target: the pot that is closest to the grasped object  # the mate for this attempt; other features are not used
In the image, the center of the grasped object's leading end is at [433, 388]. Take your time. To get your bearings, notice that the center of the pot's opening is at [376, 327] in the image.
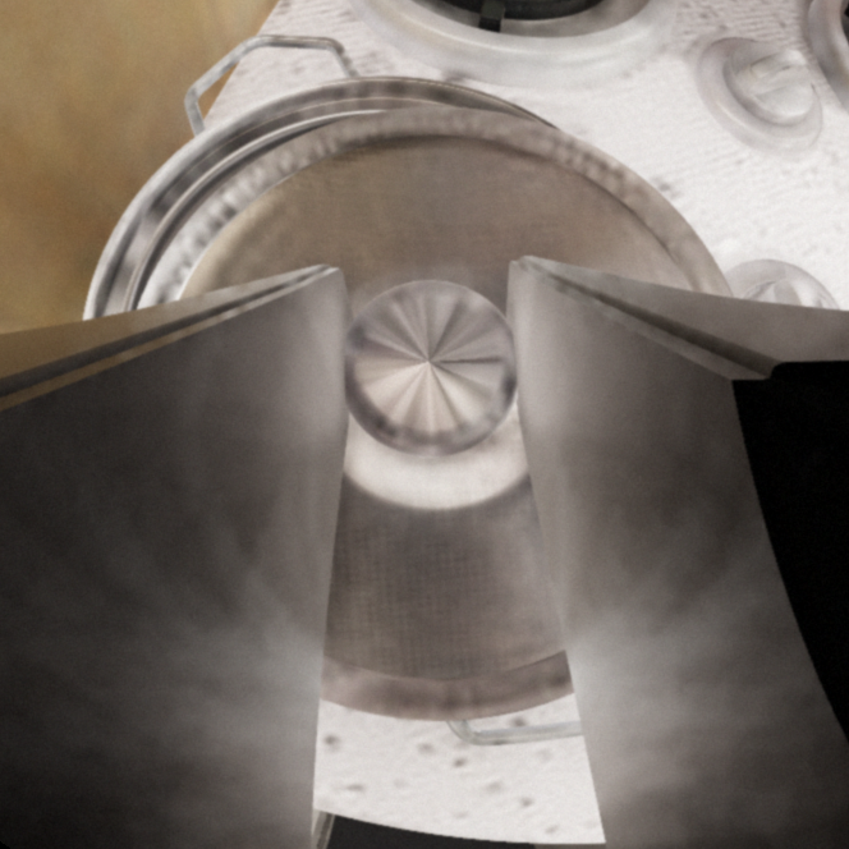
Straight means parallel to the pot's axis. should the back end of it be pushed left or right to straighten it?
right

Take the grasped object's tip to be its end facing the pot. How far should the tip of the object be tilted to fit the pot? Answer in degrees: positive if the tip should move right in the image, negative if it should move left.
-3.5°

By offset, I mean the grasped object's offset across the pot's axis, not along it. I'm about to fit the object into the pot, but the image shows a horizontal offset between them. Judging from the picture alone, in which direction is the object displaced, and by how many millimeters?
Right, 8.8 mm.

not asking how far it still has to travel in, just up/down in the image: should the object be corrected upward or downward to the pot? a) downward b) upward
b

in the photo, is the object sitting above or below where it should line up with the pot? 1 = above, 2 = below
2

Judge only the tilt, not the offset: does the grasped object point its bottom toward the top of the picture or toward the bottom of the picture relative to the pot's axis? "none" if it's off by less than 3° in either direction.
none
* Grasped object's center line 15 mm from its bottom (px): [429, 366]
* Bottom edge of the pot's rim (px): [364, 650]
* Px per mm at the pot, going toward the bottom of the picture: 6.2
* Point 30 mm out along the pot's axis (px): [359, 244]
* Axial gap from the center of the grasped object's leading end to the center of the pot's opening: 6.4 mm
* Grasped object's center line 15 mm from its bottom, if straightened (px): [438, 364]
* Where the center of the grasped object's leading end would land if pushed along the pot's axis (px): [432, 396]
